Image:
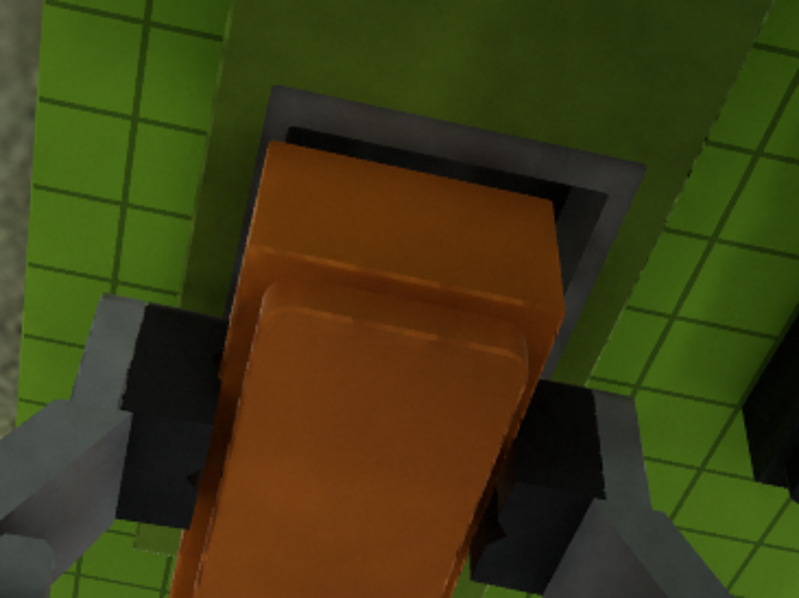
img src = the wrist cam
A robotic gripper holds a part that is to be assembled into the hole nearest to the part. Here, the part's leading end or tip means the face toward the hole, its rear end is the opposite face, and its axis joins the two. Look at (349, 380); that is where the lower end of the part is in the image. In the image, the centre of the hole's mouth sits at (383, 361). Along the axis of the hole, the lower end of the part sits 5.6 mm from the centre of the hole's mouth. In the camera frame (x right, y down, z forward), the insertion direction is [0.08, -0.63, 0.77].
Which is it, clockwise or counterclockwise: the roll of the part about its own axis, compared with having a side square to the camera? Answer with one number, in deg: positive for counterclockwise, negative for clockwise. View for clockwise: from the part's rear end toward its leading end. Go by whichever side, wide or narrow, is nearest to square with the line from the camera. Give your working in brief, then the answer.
Across its leading end, its midline runs from (221, 354) to (476, 406)
Square to the camera, that would run from (219, 368) to (480, 391)
So it's rolled about 9° clockwise
Final answer: -9
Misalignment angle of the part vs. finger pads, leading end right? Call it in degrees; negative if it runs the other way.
1
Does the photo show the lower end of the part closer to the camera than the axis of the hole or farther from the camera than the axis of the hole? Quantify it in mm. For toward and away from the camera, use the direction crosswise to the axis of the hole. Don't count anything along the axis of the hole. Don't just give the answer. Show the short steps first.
Leading end at (349, 380), hole at (383, 361)
Gap along the axis ≈ 5.6 mm
Pushed straight in, it lands at (353, 346)
Its miss has a component of 12.5 px closer to the camera
Scale that way ≈ 5.42 px/mm
Offset = 12.5 / 5.42 = 2.3 mm
Final answer: closer, 2.3 mm
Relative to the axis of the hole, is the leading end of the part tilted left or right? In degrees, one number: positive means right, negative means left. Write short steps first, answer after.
Leading end at (349, 380)
20 mm back along its center line: (339, 506)
If it were straight, that would be at (334, 519)
The difference has a component of 3.5 px right
At about 9.16 px/mm, that's 3.5 / 9.16 = 0.4 mm
Its rear end leans asin(0.4 / 20) = 1° that way, so its leading end points left
Final answer: -1
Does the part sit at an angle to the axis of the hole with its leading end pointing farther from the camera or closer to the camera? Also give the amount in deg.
farther, 6 degrees
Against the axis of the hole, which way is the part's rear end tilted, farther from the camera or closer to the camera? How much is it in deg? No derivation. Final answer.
closer, 6 degrees
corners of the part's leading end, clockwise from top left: (269, 137), (553, 199), (413, 573), (182, 528)
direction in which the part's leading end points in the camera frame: [0.06, -0.54, 0.84]
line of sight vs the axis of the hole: 48 degrees
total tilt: 6 degrees
